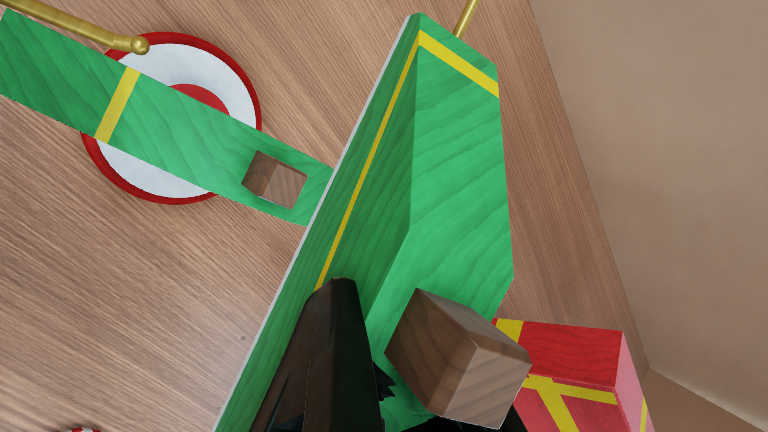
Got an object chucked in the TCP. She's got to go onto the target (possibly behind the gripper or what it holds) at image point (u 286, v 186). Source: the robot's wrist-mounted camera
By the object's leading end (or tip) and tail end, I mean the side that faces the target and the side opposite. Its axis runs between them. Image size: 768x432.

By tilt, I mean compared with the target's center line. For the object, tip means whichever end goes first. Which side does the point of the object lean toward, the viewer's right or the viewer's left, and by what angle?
The viewer's right, 10.1°
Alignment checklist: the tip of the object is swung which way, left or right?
right
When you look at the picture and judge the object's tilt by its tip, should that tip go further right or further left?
The tip should go further left.
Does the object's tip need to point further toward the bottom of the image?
No
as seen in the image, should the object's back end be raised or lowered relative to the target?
it should be lowered.
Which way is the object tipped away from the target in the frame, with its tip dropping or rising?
dropping
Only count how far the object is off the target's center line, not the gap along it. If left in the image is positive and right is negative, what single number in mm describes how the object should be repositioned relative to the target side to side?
+2.4 mm
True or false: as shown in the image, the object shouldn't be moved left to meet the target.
False
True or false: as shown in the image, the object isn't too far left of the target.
True
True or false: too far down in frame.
True
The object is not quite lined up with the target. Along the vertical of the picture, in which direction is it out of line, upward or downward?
Downward
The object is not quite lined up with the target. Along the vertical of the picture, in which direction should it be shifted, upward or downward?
Upward
